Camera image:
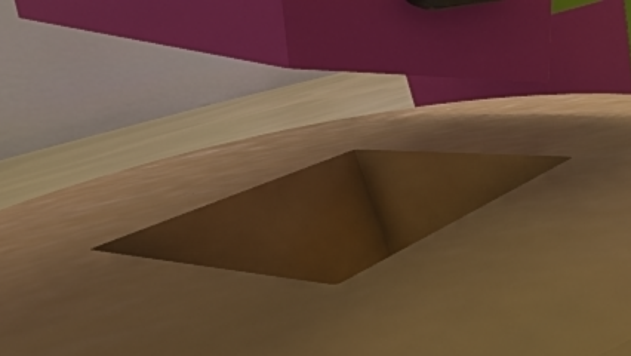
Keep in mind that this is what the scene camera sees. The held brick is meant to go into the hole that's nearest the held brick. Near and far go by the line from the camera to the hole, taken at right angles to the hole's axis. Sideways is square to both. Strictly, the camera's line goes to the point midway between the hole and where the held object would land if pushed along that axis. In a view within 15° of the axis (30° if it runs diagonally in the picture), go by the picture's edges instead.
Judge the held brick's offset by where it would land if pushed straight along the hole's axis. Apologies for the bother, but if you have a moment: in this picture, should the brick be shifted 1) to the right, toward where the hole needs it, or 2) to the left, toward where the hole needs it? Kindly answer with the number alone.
2
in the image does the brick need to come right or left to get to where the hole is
left
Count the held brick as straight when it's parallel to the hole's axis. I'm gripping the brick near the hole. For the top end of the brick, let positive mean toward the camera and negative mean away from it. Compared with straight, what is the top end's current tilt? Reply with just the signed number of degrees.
-2
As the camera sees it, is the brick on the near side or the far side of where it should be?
the far side
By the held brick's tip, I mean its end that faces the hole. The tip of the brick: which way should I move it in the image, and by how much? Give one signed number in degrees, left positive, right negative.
-15°
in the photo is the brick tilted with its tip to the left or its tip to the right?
left
